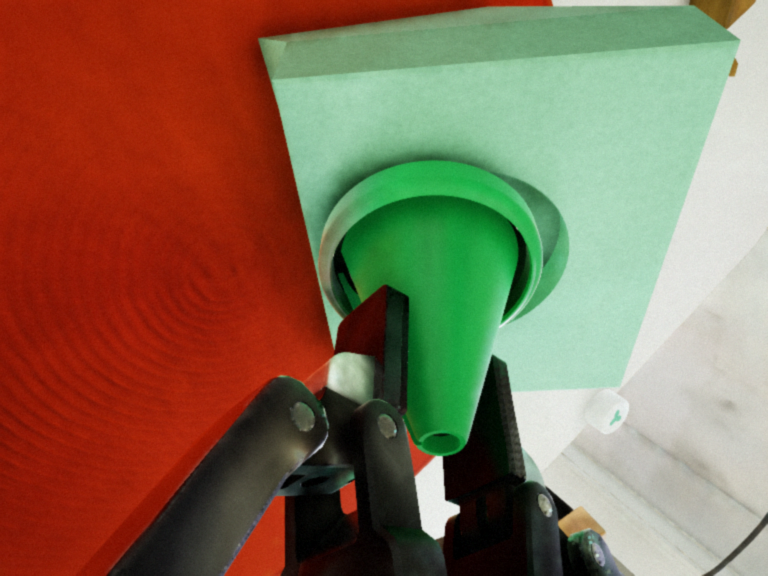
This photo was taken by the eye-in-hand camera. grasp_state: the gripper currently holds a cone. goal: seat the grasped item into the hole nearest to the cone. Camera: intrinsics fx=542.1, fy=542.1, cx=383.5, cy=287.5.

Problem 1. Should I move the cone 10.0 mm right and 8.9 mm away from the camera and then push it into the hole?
Yes. It's already straight, so go ahead.
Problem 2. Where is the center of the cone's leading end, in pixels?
(428, 255)
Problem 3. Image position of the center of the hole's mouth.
(459, 264)
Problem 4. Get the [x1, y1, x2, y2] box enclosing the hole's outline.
[353, 170, 569, 335]
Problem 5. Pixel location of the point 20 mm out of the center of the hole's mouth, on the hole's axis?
(465, 305)
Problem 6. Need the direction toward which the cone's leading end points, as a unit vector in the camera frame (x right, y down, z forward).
[0.02, -0.68, 0.73]
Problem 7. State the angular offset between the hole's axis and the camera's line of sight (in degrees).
41
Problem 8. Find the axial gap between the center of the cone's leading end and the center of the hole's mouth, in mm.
4.3
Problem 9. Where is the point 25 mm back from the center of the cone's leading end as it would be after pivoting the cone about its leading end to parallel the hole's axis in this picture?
(432, 310)
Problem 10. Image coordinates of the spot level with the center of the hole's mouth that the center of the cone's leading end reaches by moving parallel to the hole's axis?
(427, 247)
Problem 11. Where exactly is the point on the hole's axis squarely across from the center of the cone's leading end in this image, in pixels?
(460, 272)
